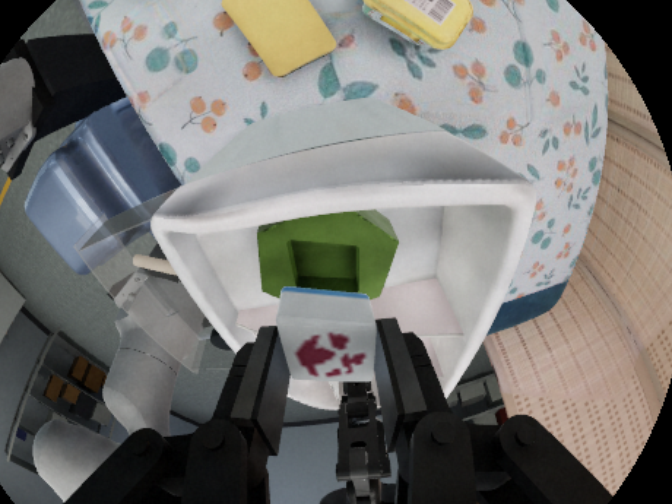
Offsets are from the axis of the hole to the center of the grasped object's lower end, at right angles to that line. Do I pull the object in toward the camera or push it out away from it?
Push it out away from the camera, 3.2 mm.
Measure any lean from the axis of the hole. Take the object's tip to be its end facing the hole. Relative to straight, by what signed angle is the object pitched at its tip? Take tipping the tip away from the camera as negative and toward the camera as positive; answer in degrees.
-12°
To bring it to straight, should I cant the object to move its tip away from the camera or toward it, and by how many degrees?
Tip toward the camera, 12°
